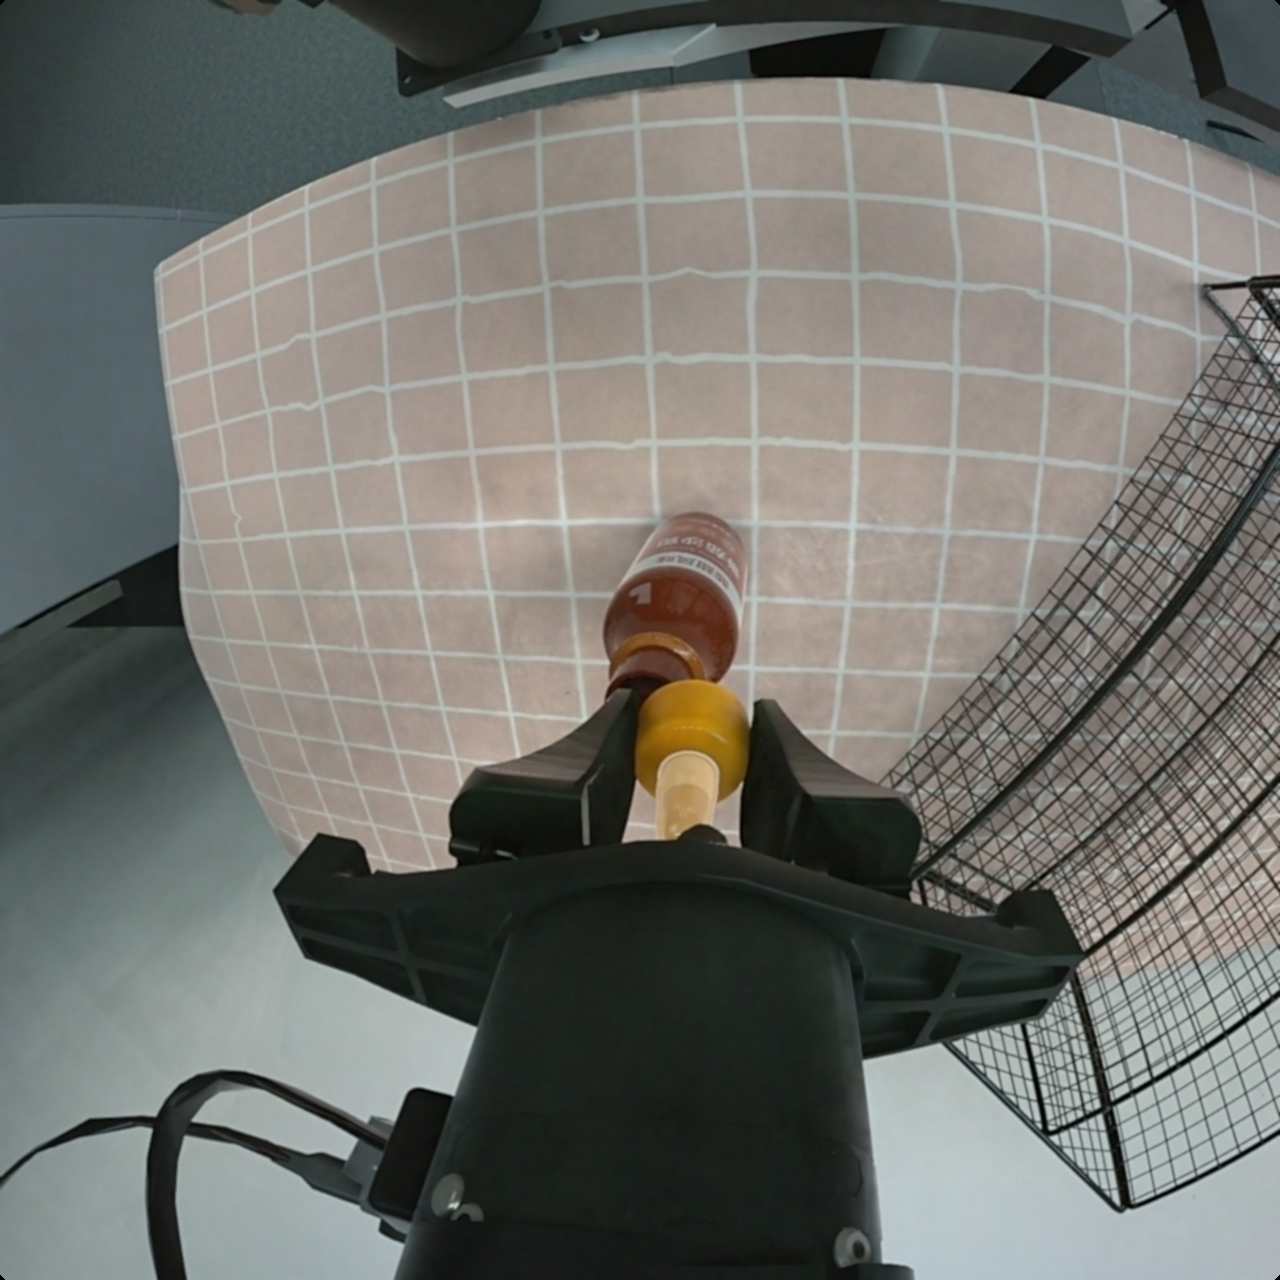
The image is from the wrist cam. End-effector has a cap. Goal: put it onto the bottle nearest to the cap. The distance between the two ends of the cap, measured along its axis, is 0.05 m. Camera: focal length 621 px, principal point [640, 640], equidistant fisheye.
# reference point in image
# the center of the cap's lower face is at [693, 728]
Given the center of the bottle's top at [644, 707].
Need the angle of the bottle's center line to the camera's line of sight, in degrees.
33
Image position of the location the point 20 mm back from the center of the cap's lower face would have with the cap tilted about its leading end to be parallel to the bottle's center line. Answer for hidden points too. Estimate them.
[683, 770]
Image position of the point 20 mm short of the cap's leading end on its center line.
[690, 771]
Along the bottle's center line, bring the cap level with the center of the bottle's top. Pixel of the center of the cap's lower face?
[695, 718]
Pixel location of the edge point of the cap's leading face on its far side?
[679, 770]
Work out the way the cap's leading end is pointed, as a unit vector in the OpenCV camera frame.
[0.11, -0.44, 0.89]
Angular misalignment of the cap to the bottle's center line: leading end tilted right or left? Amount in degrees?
5° left
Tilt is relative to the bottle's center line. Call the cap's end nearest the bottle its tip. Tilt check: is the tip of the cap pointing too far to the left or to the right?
left
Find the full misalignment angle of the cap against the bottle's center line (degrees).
5
